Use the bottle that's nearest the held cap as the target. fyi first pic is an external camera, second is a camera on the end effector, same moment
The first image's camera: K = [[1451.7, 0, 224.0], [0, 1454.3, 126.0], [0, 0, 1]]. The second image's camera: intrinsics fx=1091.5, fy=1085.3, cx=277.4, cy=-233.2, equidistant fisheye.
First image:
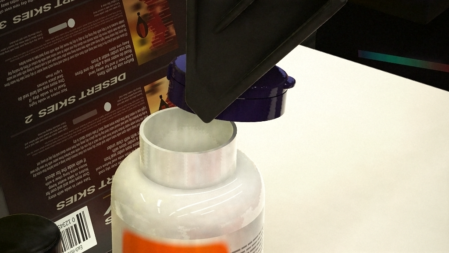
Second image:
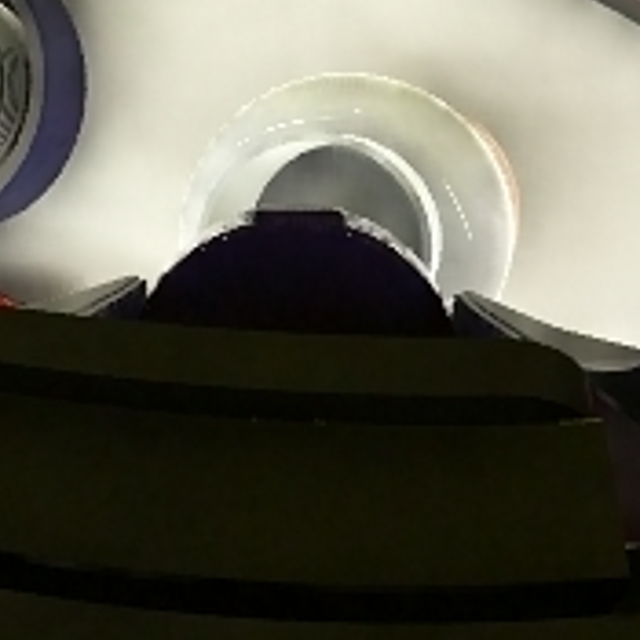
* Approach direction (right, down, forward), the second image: [0.23, 0.34, 0.91]
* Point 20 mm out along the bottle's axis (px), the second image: [284, 258]
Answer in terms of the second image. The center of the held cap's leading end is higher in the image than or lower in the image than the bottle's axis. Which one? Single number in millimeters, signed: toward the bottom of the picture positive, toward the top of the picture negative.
15
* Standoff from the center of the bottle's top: 14 mm
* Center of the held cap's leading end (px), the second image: [295, 351]
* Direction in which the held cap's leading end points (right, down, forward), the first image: [-0.13, 0.94, 0.32]
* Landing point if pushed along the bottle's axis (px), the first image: [225, 132]
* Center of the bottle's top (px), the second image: [312, 247]
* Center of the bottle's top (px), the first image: [188, 129]
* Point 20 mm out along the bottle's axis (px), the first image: [188, 85]
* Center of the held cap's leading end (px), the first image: [226, 102]
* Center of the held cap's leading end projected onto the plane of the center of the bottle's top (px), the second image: [313, 337]
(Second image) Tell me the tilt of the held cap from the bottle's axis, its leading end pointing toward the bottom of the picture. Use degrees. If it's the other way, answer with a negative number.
-5
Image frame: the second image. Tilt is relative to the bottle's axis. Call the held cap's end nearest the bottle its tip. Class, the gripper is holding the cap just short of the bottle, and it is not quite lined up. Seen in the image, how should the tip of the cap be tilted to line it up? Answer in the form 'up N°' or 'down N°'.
down 5°
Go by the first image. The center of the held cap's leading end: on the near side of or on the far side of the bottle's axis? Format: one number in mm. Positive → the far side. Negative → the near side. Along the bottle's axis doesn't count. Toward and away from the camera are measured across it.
-2
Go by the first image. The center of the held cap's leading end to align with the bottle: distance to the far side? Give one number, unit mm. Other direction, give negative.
2
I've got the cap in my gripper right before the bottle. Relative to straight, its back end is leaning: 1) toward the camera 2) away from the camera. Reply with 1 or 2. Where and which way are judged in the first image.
2
